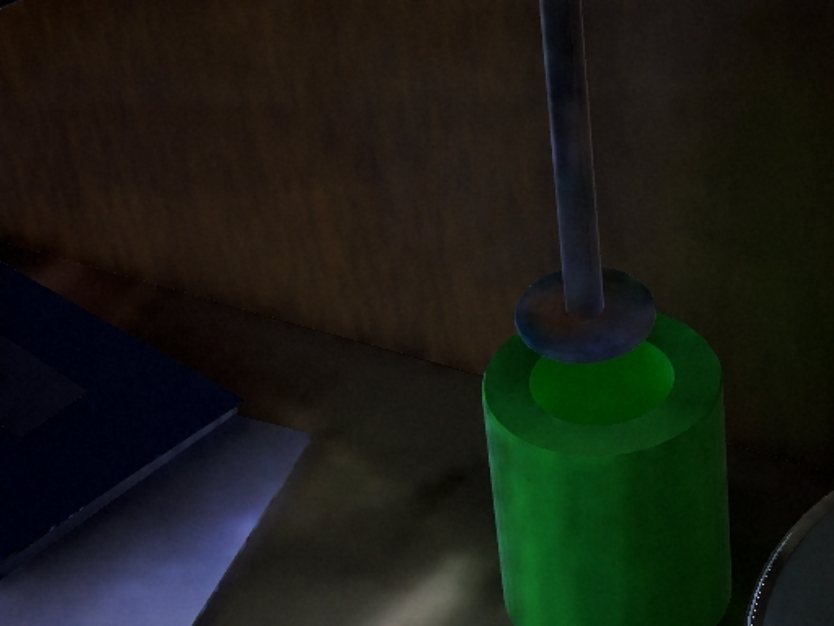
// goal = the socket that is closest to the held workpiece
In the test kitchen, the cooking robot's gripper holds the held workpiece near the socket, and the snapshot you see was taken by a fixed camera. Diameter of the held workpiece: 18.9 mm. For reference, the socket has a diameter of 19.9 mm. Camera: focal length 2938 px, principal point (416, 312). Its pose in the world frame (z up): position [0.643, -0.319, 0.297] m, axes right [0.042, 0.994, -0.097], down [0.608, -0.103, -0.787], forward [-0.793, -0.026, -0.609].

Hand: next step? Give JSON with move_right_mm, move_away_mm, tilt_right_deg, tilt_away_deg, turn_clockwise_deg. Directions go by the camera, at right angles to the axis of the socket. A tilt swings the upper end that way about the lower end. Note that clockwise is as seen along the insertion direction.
{"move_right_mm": 1.5, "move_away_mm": 1.4, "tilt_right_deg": 0, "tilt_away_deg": 2, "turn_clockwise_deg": 0}

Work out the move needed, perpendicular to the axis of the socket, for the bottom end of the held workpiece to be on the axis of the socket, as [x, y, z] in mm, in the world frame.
[-1.4, 1.6, 0.0]

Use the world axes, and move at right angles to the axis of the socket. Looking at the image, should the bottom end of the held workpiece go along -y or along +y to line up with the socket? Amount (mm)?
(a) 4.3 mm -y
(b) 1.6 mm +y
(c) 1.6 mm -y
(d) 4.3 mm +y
b

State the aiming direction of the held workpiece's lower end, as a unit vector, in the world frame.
[-0.03, 0.00, -1.00]

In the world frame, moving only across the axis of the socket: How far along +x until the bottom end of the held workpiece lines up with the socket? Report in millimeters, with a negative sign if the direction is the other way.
-1.4

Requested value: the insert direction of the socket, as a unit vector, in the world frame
[0.00, 0.00, -1.00]

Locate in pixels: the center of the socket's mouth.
(601, 378)

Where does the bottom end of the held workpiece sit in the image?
(585, 319)

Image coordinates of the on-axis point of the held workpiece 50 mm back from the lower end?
(561, 10)

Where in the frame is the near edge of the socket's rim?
(605, 425)

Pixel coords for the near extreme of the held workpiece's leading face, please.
(589, 365)

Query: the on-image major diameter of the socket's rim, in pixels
145 px

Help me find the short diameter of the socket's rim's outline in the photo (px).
91 px

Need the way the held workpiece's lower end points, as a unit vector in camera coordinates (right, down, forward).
[0.10, 0.77, 0.63]

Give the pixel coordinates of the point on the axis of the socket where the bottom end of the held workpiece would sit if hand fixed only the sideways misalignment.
(596, 312)

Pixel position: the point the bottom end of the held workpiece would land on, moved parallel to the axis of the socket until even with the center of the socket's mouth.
(591, 386)
